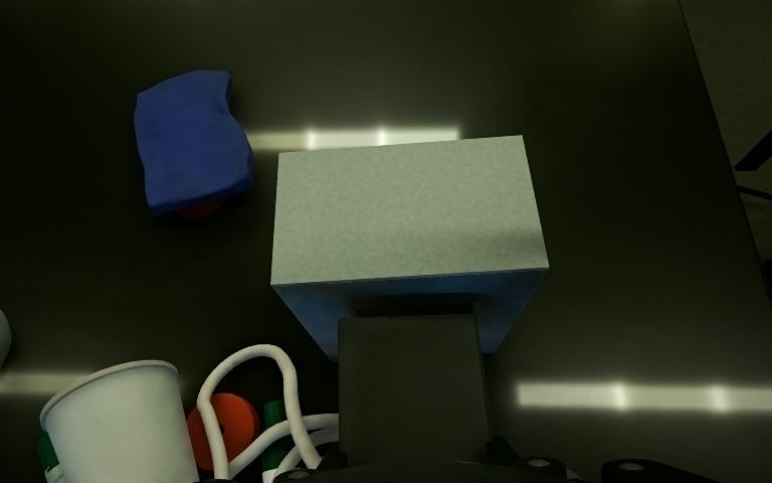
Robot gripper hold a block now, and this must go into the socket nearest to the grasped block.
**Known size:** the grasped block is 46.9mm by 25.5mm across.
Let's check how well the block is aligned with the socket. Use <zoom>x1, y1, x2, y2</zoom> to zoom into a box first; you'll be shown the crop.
<zoom>230, 173, 540, 483</zoom>
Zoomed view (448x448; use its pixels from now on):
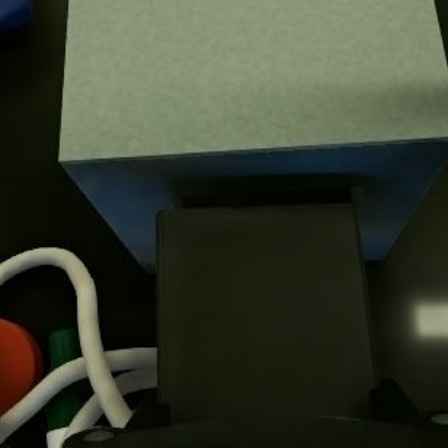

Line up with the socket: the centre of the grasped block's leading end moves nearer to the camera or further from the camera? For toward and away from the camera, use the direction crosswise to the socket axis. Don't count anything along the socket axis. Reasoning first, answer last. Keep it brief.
Leading end at (252, 218), socket at (267, 208)
Gap along the axis ≈ 7.9 mm
Pushed straight in, it lands at (250, 187)
Its miss has a component of 21.4 px nearer to the camera
Scale that way ≈ 1.14 px/mm
Offset = 21.4 / 1.14 = 18.8 mm
Answer: further

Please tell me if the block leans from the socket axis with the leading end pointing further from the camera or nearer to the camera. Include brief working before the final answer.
If it were straight, the block would be seen about 74° from end-on
It's seen about 76° from end-on
Its rear end leans 76 - 74 = 2° further from the camera, so its leading end points nearer to the camera
Answer: nearer

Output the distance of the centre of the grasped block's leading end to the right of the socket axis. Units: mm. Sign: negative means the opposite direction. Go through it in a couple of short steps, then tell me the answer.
Leading end at (252, 218), socket at (267, 208)
Gap along the axis ≈ 7.9 mm
Pushed straight in, it lands at (250, 187)
Its miss has a component of 15.4 px to the left
Scale that way ≈ 3.8 px/mm
Offset = 15.4 / 3.8 = 4.1 mm
Answer: -4.1

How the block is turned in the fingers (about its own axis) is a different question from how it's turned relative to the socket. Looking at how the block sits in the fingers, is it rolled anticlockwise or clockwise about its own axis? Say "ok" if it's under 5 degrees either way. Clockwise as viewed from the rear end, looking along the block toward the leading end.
clockwise

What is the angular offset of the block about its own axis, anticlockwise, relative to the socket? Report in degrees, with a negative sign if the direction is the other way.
-7
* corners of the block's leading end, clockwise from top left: (155, 207), (357, 201), (335, 227), (158, 233)
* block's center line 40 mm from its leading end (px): (264, 394)
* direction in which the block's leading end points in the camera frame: [-0.05, -0.91, 0.40]
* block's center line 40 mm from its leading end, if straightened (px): (263, 394)
